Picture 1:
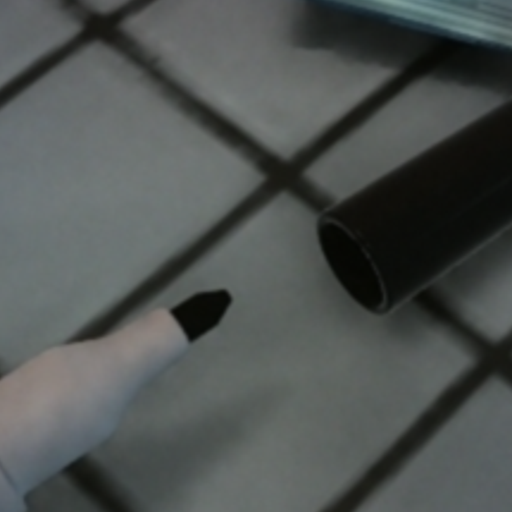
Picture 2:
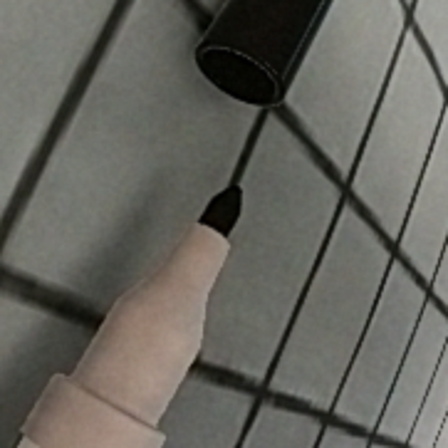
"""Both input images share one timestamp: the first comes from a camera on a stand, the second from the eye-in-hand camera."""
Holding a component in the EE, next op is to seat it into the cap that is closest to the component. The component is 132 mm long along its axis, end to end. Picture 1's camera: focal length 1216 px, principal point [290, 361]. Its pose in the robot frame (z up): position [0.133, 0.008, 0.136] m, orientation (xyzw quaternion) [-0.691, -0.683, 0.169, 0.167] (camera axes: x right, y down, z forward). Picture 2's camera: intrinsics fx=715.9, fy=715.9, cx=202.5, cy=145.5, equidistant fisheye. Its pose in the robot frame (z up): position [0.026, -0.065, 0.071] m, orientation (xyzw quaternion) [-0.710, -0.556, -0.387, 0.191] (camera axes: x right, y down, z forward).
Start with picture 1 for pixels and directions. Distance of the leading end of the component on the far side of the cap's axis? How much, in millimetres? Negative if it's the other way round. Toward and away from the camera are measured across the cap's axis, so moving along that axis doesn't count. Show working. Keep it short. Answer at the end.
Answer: Picture 1: leading end at [228, 294], cap at [351, 265]
Picture 2: leading end at [236, 187], cap at [238, 76]
Let g be the gap along the axis, d the offset away from picture 1's camera, and s the offset downward in picture 1
s ≈ -5.0 mm
In picture 1 it looks 13.4 mm out along the axis: 0.94 g + 0.35 d + 0.01 s = 13.4
In picture 2 it looks 7.0 mm across the axis (right is positive): -0.96 d + 0.29 s = 7.0
Solving: g = 17.6 mm, d = -8.8 mm
Answer: -8.8
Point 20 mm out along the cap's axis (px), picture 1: [219, 352]
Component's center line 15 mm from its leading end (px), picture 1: [117, 367]
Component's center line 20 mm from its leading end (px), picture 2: [158, 323]
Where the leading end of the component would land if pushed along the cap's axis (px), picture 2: [294, 81]
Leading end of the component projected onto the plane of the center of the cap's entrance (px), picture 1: [351, 215]
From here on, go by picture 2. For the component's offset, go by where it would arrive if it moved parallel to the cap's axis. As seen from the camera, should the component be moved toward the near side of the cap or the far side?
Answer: far
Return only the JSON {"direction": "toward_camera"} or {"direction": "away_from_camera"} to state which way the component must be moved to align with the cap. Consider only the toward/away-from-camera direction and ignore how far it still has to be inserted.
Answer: {"direction": "away_from_camera"}
